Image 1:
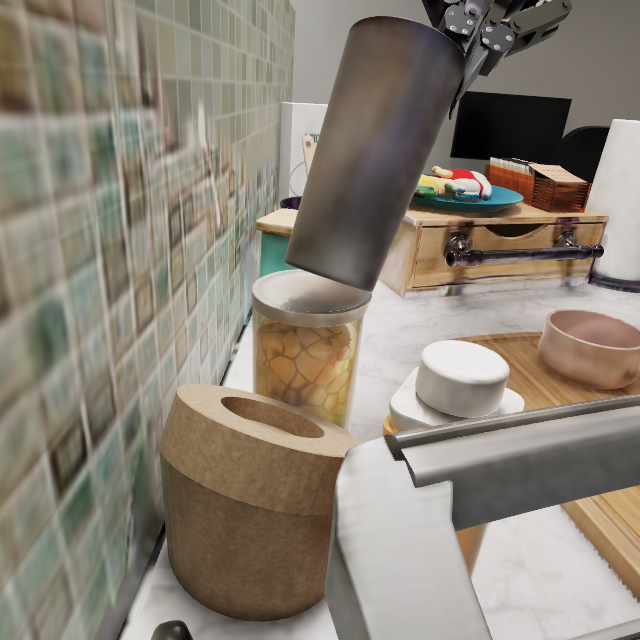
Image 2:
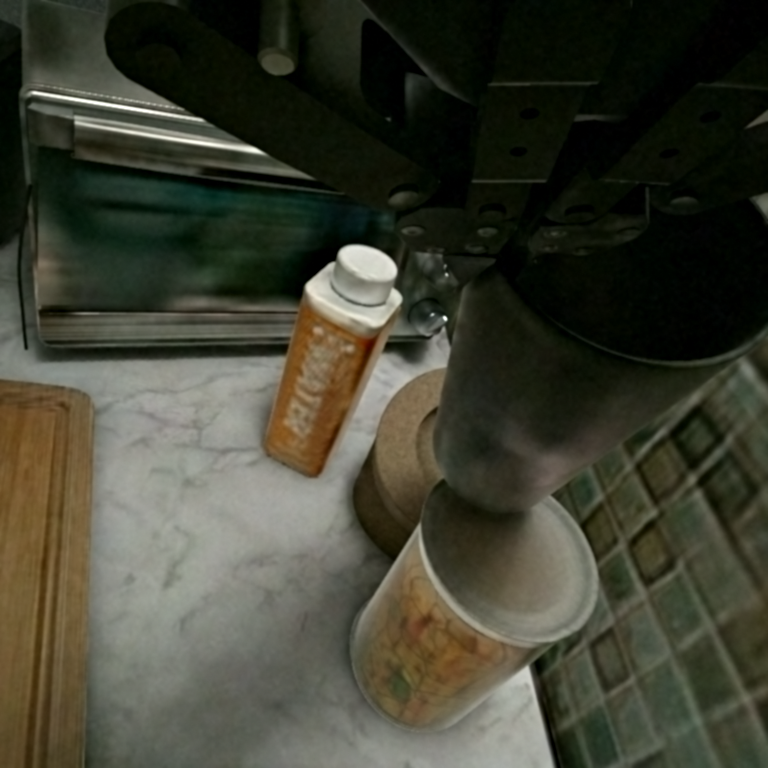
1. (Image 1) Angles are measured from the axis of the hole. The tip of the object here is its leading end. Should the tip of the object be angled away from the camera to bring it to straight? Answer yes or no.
no

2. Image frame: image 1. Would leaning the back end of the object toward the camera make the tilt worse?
Yes

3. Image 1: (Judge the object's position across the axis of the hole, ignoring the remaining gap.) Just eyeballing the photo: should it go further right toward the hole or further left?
It should go further left.

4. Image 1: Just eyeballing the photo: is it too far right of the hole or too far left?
It's too far right.

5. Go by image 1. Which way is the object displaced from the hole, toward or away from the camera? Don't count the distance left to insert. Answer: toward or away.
away

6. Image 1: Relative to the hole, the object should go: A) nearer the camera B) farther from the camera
A
